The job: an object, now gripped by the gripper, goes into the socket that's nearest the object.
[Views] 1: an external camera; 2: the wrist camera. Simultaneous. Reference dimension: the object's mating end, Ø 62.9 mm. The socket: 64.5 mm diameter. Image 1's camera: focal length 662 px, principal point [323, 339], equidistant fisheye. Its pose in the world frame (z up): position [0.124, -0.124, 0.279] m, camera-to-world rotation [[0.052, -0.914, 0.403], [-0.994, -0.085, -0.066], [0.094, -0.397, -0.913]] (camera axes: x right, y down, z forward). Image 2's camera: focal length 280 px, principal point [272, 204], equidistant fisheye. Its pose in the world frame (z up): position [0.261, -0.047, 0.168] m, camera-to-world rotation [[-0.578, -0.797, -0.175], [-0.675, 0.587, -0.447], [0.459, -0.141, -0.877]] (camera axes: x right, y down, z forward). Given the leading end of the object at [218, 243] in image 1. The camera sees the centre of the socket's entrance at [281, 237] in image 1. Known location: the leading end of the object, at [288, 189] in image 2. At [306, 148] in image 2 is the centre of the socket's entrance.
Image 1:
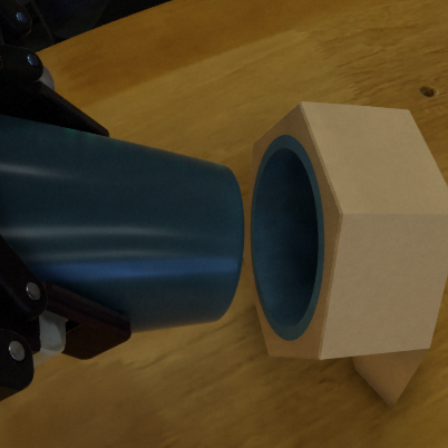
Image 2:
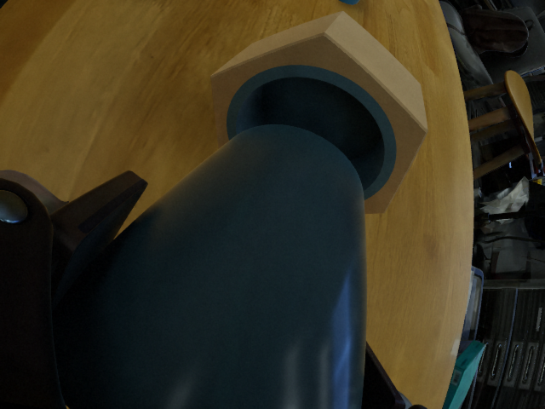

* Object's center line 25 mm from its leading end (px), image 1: [148, 239]
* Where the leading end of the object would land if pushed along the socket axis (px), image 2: [305, 150]
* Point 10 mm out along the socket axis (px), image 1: [255, 238]
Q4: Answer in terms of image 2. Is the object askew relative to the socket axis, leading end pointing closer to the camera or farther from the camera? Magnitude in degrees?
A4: 6 degrees farther
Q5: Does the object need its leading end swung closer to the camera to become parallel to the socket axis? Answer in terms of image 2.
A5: Yes
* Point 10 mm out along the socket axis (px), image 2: [299, 163]
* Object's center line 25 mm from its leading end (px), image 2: [264, 241]
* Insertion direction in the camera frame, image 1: [0.91, -0.08, 0.40]
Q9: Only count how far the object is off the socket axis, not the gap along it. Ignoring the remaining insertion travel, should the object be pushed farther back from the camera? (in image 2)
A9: No.
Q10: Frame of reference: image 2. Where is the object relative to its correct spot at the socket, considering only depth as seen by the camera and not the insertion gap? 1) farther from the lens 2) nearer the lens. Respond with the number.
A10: 1
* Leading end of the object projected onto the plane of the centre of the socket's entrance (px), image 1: [281, 241]
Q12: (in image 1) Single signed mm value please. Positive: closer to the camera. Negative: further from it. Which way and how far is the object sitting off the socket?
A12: -0.8
